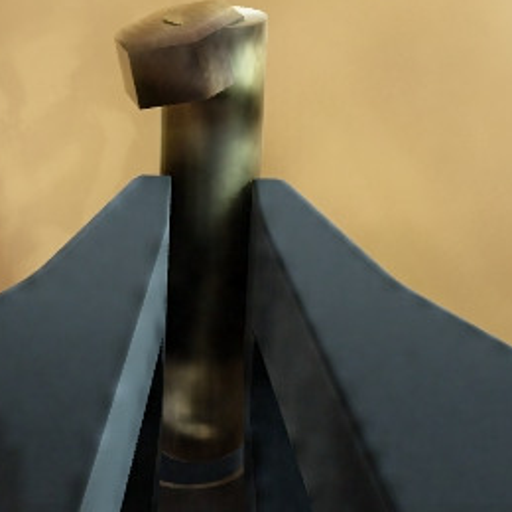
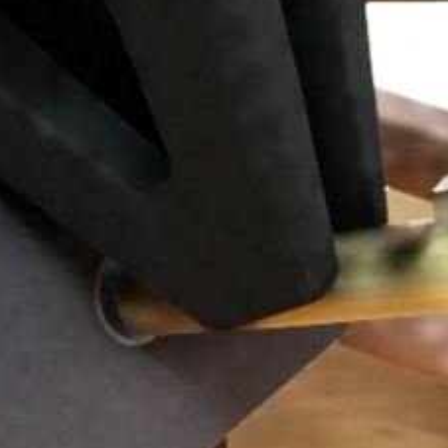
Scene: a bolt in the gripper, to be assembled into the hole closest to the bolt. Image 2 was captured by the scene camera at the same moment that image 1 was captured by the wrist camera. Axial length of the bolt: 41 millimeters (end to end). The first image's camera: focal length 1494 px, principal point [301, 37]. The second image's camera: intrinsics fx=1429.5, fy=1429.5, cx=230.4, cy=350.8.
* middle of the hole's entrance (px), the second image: [133, 294]
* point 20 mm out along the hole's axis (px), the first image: [191, 258]
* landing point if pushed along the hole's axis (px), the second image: [129, 297]
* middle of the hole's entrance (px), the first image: [190, 454]
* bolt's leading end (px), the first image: [198, 446]
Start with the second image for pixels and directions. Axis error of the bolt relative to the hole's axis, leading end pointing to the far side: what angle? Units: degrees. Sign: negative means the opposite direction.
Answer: -1
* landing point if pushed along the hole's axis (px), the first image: [197, 455]
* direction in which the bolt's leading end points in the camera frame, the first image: [-0.04, 0.96, 0.27]
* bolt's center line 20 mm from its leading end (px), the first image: [202, 240]
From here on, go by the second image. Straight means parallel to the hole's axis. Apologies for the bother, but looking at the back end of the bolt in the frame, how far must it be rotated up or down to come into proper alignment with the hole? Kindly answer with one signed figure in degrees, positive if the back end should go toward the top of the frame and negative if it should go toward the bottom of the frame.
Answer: +4°
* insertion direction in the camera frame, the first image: [-0.03, 0.94, 0.34]
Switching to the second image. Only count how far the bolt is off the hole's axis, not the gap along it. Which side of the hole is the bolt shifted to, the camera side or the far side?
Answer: The camera side, 0.7 mm.
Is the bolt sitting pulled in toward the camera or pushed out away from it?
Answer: Pulled in toward the camera, 0.7 mm.
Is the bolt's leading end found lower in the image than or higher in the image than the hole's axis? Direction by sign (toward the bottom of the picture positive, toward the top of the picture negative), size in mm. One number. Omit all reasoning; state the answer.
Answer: 0.2
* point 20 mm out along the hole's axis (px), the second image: [295, 260]
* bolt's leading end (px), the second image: [136, 296]
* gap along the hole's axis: 1.0 mm
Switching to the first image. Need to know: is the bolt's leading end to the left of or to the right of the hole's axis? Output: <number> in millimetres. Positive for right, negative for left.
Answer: 0.7
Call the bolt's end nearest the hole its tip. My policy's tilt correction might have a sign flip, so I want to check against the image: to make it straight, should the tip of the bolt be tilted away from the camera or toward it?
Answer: The tip should be tilted away from the camera.
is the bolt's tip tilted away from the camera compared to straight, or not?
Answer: no
